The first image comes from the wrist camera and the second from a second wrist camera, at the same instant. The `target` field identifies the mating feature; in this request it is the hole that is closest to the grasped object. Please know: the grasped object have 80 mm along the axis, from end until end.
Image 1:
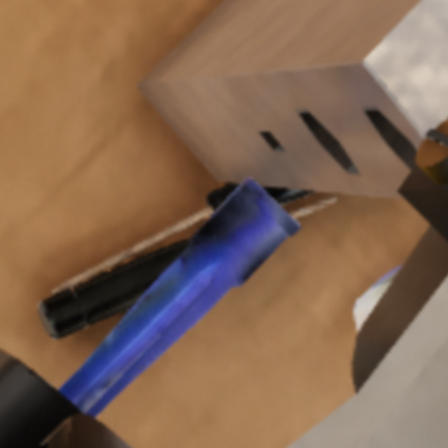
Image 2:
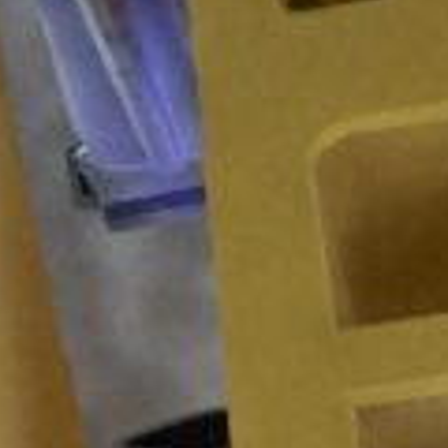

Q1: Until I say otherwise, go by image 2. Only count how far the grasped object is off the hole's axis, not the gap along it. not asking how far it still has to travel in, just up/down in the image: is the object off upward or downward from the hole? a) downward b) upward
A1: a
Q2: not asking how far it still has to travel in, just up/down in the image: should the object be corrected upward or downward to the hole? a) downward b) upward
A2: b
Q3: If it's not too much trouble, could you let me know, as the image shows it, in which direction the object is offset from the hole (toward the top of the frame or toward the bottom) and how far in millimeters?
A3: Toward the bottom of the frame, 1.9 mm
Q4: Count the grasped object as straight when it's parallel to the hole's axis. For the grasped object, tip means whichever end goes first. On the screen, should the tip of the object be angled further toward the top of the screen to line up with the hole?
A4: Yes
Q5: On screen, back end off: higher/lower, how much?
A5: Higher, 15°
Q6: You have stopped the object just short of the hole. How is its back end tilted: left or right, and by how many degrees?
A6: Left, 8°
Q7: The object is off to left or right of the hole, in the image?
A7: Right
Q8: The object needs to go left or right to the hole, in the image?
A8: Left
